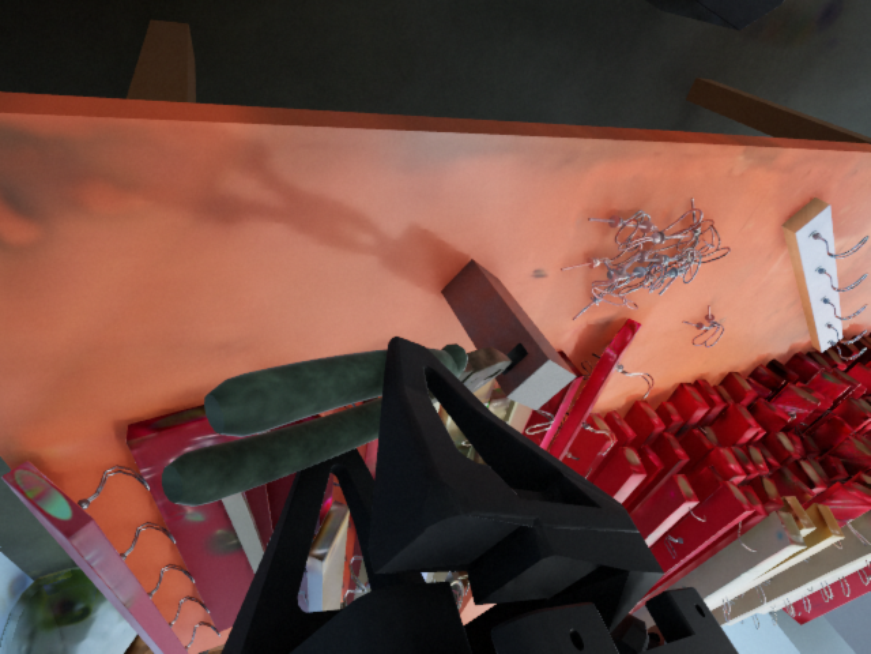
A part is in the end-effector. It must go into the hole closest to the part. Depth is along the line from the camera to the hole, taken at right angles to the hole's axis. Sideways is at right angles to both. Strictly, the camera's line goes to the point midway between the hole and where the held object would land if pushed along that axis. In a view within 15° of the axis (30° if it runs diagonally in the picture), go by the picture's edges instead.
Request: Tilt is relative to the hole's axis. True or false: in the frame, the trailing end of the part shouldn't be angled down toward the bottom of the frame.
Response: True

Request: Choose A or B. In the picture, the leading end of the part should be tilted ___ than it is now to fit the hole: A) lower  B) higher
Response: A

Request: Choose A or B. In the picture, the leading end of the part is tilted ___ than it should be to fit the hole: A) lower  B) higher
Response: B

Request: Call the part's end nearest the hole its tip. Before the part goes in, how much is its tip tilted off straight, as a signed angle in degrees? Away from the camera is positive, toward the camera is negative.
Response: +17°

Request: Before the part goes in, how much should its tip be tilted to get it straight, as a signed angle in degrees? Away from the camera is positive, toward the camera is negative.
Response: -17°

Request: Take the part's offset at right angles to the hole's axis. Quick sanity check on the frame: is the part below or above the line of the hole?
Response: Below
